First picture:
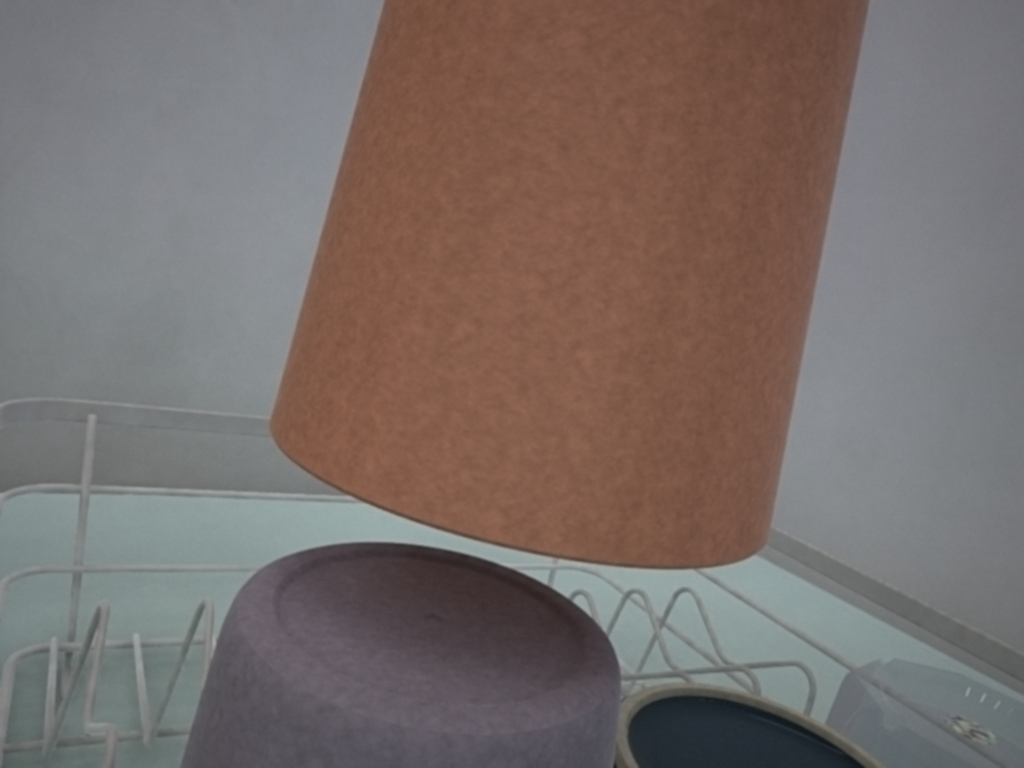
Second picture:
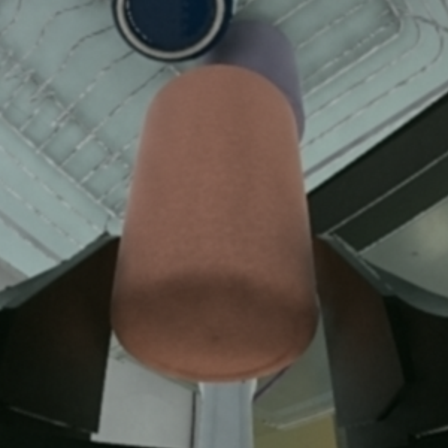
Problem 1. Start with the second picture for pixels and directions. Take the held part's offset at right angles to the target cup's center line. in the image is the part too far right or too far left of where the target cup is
too far left
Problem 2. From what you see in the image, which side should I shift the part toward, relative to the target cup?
The right
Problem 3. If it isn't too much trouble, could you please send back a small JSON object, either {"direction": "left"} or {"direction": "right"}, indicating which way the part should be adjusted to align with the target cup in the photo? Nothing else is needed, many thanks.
{"direction": "right"}
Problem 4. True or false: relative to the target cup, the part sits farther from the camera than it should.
False
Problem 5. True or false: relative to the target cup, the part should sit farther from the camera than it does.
True
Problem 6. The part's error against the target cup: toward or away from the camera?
Toward
